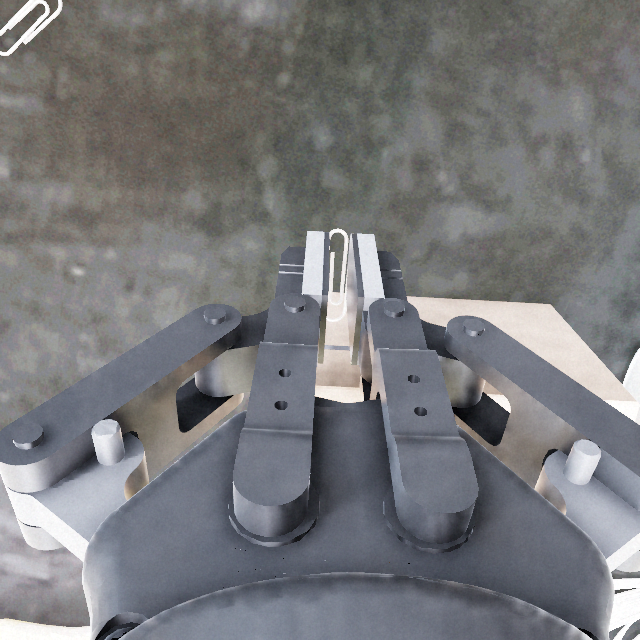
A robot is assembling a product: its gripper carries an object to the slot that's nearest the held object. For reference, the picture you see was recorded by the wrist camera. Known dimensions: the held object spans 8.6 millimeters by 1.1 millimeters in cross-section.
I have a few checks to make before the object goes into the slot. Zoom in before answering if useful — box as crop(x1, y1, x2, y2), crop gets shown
crop(240, 210, 400, 370)
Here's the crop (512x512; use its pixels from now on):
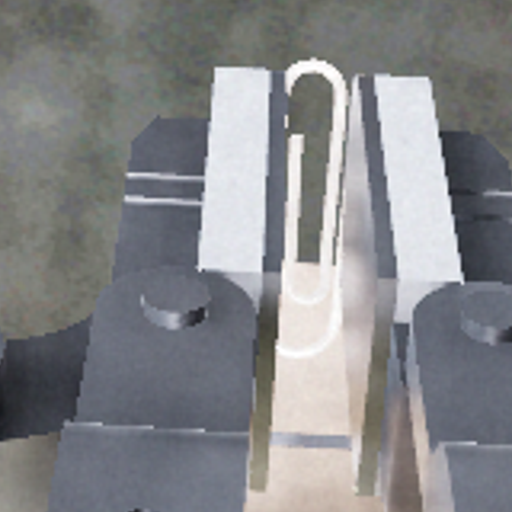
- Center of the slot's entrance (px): (308, 440)
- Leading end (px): (295, 358)
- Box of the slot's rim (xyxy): [256, 431, 359, 449]
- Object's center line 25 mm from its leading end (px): (318, 103)
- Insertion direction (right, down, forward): [-0.06, 0.91, 0.41]
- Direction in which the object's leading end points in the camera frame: [-0.08, 0.97, 0.22]
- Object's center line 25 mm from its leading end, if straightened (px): (313, 113)
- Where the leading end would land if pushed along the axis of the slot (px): (288, 439)
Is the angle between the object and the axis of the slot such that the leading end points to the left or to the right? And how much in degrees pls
Left, 1°
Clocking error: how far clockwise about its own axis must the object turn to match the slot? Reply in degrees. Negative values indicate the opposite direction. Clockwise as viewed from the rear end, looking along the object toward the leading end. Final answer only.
2
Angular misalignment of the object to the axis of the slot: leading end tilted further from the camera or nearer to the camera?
Nearer
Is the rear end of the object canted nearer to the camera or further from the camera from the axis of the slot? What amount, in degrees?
Further, 12°
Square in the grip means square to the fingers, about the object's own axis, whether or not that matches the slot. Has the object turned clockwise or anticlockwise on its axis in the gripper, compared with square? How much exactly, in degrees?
Anticlockwise, 2°
